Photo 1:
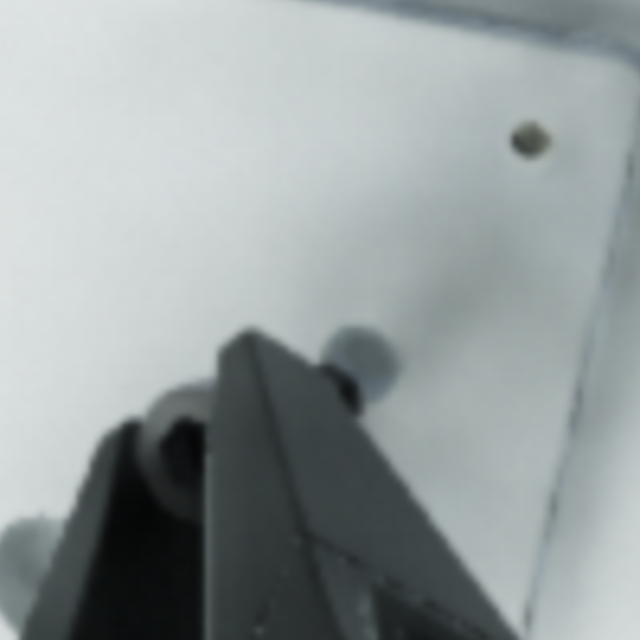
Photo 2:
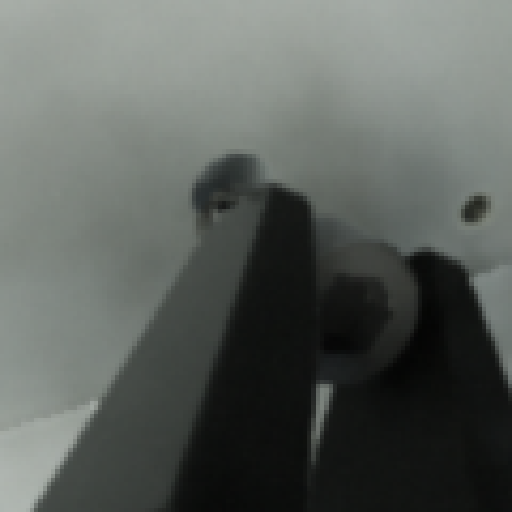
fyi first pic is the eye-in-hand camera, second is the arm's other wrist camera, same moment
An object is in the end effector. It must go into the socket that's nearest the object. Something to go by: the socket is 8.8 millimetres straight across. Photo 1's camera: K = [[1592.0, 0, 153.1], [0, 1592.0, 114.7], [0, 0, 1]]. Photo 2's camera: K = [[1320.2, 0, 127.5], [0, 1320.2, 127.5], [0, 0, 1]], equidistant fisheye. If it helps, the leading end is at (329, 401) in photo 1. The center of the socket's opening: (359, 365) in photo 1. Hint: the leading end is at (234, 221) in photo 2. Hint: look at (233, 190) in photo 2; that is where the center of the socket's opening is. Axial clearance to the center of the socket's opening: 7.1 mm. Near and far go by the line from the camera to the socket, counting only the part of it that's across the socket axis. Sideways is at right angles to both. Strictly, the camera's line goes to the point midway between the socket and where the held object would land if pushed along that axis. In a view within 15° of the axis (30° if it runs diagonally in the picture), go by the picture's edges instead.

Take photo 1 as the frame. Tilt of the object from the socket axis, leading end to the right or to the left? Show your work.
Leading end at (329, 401)
20 mm back along its center line: (235, 438)
If it were straight, that would be at (282, 468)
The difference has a component of 49.1 px to the left
At about 10.08 px/mm, that's 49.1 / 10.08 = 4.9 mm
Its rear end leans asin(4.9 / 20) = 14° that way, so its leading end points to the right
Answer: Right
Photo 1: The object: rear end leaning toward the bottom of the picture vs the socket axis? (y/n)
No
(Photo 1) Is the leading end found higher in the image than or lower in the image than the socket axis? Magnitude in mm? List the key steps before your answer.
Leading end at (329, 401), socket at (359, 365)
Gap along the axis ≈ 7.1 mm
Pushed straight in, it lands at (343, 380)
Its miss has a component of 16.8 px toward the bottom of the picture
Scale that way ≈ 8.59 px/mm
Offset = 16.8 / 8.59 = 2.0 mm
Answer: Lower, 2.0 mm
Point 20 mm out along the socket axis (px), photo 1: (317, 426)
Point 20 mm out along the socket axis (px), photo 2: (303, 297)
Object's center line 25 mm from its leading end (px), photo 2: (338, 303)
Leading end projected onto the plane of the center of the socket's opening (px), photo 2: (212, 185)
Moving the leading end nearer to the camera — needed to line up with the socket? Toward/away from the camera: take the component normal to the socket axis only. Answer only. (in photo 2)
No
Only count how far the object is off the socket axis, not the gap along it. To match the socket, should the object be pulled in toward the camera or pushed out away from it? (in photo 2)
Pushed out
